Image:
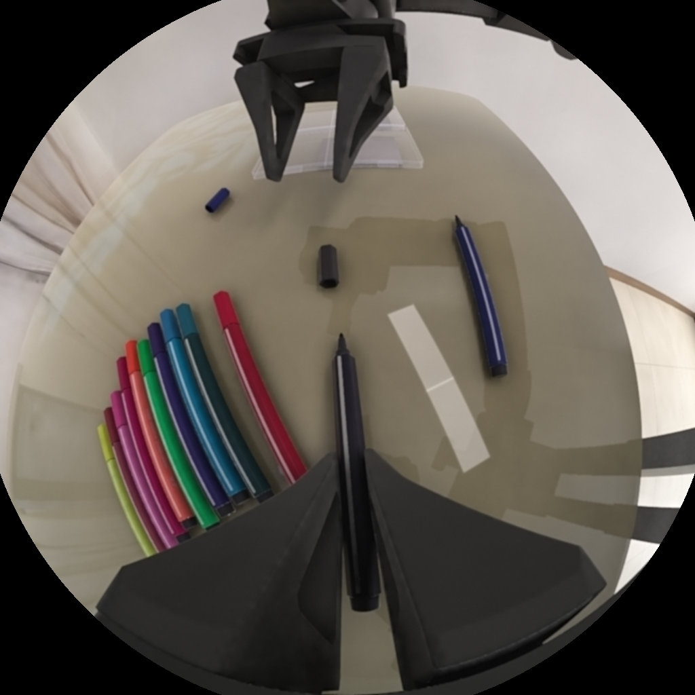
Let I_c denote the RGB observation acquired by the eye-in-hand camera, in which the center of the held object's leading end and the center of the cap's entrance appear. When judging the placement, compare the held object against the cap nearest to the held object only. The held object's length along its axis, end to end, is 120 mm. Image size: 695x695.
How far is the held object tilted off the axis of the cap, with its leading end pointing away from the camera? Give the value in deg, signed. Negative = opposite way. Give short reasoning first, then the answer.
If it were straight, the held object would be seen about 66° from end-on
It's seen about 46° from end-on
Its rear end leans 66 - 46 = 20° closer to the camera, so its leading end points farther from the camera
Final answer: 20
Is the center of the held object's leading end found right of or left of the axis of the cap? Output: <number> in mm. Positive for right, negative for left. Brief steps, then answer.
Leading end at [341, 332], cap at [329, 283]
Gap along the axis ≈ 31.0 mm
Pushed straight in, it lands at [336, 282]
Its miss has a component of 7.5 px right
Scale that way ≈ 1.79 px/mm
Offset = 7.5 / 1.79 = 4.2 mm
Final answer: 4.2
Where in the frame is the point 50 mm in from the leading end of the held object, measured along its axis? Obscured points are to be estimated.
[348, 425]
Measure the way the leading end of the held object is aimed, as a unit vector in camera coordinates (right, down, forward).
[-0.08, -0.75, 0.66]
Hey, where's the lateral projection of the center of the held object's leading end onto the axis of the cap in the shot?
[332, 333]
